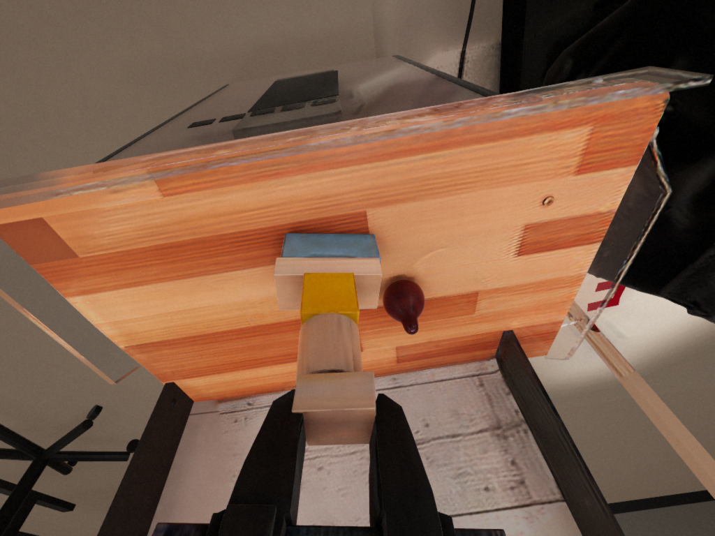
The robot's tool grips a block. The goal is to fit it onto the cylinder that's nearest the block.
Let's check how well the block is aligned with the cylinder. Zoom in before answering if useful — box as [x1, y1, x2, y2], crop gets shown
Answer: [240, 330, 390, 480]
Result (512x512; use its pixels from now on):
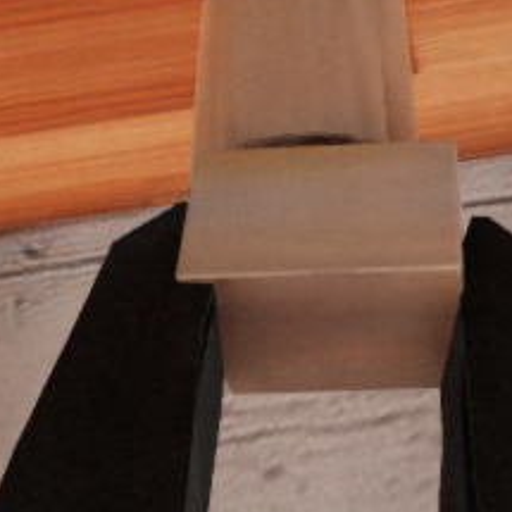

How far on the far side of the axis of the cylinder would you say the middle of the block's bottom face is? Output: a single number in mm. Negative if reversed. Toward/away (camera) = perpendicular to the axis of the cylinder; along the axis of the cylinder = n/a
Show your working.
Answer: Leading end at (341, 211), cylinder at (306, 201)
Gap along the axis ≈ 2.4 mm
Pushed straight on, it lands at (340, 192)
Its miss has a component of 6.8 px nearer to the camera
Scale that way ≈ 4.2 px/mm
Offset = 6.8 / 4.2 = 1.6 mm
Answer: -1.6

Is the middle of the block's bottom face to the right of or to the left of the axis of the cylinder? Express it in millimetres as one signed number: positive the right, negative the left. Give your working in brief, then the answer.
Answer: Leading end at (341, 211), cylinder at (306, 201)
Gap along the axis ≈ 2.4 mm
Pushed straight on, it lands at (340, 192)
Its miss has a component of 34.2 px to the right
Scale that way ≈ 8.12 px/mm
Offset = 34.2 / 8.12 = 4.2 mm
Answer: 4.2

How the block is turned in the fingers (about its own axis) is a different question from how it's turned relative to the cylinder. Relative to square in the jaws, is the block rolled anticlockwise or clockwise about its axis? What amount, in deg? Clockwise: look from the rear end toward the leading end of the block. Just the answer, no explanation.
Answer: Anticlockwise, 9 degrees

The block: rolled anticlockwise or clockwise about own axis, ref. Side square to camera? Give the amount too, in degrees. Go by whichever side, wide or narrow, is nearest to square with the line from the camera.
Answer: Anticlockwise, 9 degrees

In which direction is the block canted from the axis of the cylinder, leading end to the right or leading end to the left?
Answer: Right

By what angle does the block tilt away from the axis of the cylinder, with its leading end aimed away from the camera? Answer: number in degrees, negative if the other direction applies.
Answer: 0

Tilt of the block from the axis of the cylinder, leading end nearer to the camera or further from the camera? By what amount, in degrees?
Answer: 0 degrees
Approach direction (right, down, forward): [-0.08, -0.63, 0.77]
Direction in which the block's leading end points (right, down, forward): [0.00, -0.63, 0.78]
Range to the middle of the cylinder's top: 13.6 cm
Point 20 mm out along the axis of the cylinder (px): (309, 375)
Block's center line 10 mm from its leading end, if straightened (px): (345, 294)
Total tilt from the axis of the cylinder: 5 degrees
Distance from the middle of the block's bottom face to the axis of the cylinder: 4.5 mm
